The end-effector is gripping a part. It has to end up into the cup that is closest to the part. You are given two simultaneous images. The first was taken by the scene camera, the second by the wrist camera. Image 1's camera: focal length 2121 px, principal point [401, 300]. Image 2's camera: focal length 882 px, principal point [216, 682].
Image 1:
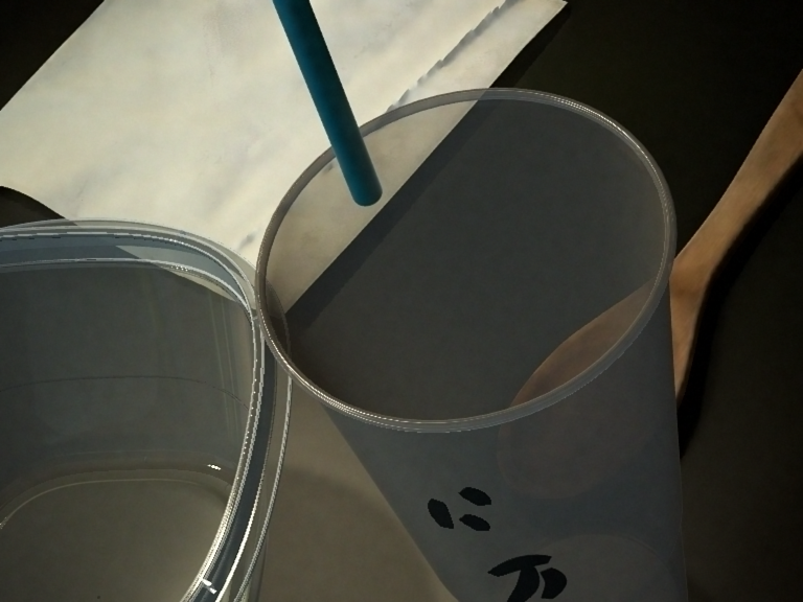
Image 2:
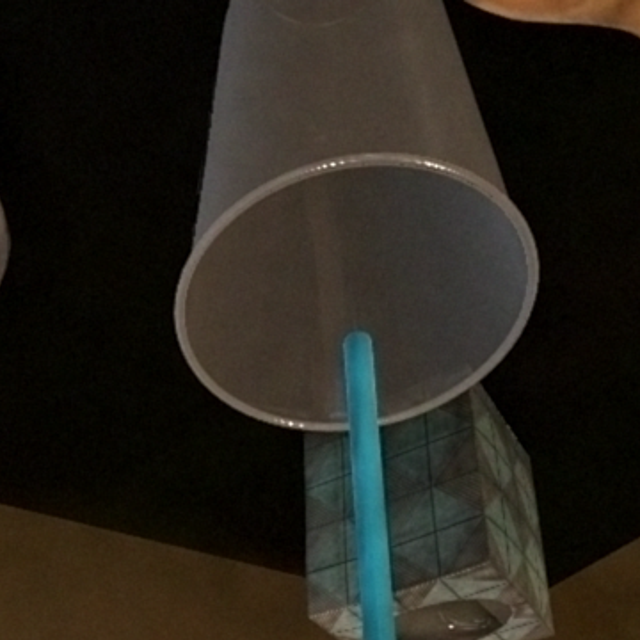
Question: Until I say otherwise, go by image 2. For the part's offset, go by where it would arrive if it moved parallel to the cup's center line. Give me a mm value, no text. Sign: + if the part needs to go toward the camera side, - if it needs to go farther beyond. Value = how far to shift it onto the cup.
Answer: -15.9
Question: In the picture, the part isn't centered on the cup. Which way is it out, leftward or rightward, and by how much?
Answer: Rightward, 0.9 mm
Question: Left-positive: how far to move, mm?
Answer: 0.9 mm
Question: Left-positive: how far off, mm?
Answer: -0.9 mm
